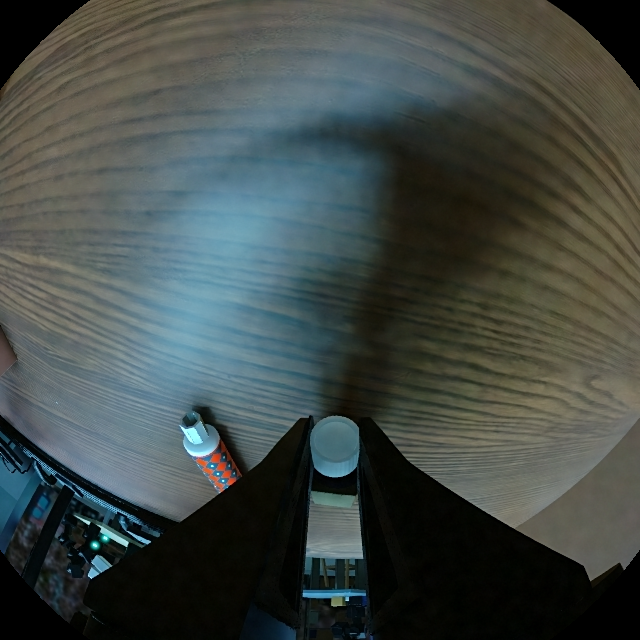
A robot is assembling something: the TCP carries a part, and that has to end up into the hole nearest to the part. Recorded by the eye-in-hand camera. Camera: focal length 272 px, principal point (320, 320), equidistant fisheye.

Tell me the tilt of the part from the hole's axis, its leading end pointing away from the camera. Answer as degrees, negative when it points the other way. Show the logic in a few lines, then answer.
If it were straight, the part would be seen about 20° from end-on
It's seen about 16° from end-on
Its rear end leans 20 - 16 = 4° toward the camera, so its leading end points away from the camera
=> 4

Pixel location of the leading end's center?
(335, 453)

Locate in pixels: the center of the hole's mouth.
(337, 459)

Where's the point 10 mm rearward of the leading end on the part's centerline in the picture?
(335, 445)

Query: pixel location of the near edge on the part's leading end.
(334, 477)

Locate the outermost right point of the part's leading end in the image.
(360, 454)

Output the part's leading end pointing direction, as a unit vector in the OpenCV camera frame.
[0.04, 0.69, 0.72]

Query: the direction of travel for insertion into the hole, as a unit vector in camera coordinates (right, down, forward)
[0.04, 0.75, 0.66]

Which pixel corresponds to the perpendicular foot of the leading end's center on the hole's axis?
(338, 454)

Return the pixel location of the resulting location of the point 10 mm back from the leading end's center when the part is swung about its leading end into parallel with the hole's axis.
(335, 443)

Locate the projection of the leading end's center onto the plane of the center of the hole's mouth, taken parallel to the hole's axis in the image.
(335, 458)

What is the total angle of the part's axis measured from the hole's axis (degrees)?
5
